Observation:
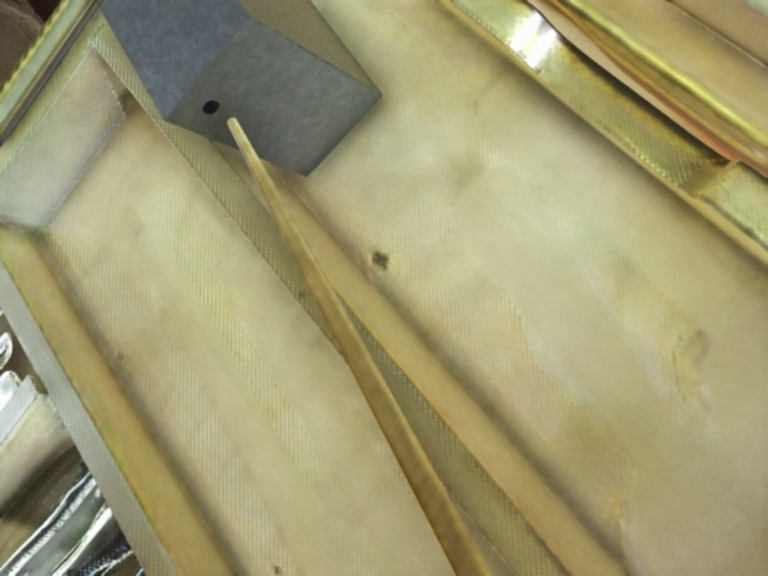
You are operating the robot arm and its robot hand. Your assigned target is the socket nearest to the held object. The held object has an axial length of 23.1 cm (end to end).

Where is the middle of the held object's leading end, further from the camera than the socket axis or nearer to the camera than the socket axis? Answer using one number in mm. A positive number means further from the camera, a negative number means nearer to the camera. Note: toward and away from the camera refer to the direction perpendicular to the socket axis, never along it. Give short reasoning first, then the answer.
Leading end at (231, 121), socket at (210, 107)
Gap along the axis ≈ 10.1 mm
Pushed straight in, it lands at (218, 99)
Its miss has a component of 3.3 px nearer to the camera
Scale that way ≈ 2.37 px/mm
Offset = 3.3 / 2.37 = 1.4 mm
So: -1.4
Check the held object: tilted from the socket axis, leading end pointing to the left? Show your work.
Leading end at (231, 121)
50 mm back along its center line: (299, 248)
If it were straight, that would be at (308, 243)
The difference has a component of 10.1 px to the left
At about 3.73 px/mm, that's 10.1 / 3.73 = 2.7 mm
Its tail end leans asin(2.7 / 50) = 3° that way, so its leading end points to the right
So: no
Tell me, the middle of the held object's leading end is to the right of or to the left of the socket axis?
right
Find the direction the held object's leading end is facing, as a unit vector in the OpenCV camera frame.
[-0.45, -0.77, 0.45]
